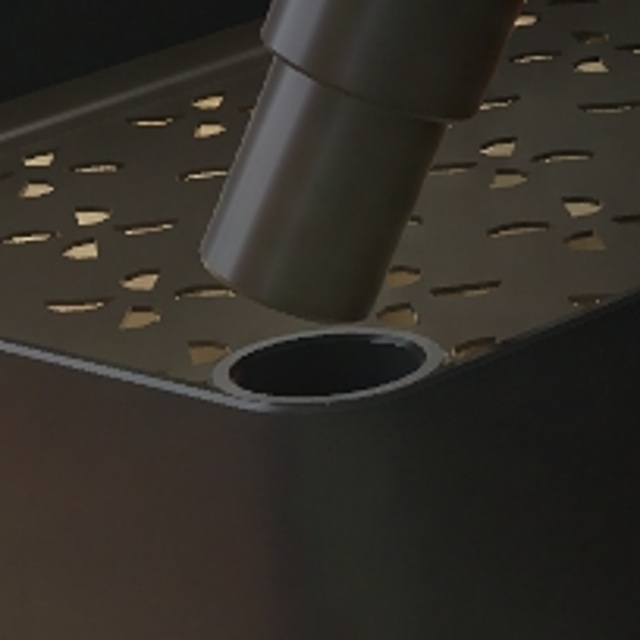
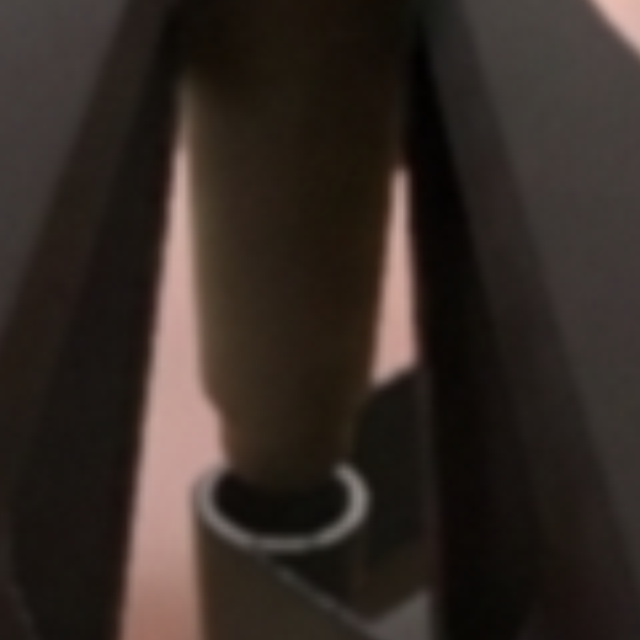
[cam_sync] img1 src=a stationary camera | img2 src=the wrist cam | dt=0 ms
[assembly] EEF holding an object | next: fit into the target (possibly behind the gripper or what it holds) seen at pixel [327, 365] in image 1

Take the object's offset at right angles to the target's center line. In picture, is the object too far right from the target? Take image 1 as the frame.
No
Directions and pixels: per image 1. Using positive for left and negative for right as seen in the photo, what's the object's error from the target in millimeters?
+3 mm
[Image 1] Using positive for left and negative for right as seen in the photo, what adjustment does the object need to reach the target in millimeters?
-3 mm
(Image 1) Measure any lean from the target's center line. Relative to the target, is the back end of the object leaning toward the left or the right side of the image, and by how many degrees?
Toward the right side, 26 degrees
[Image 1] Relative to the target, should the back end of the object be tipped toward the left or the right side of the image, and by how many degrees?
Toward the left side, 26 degrees
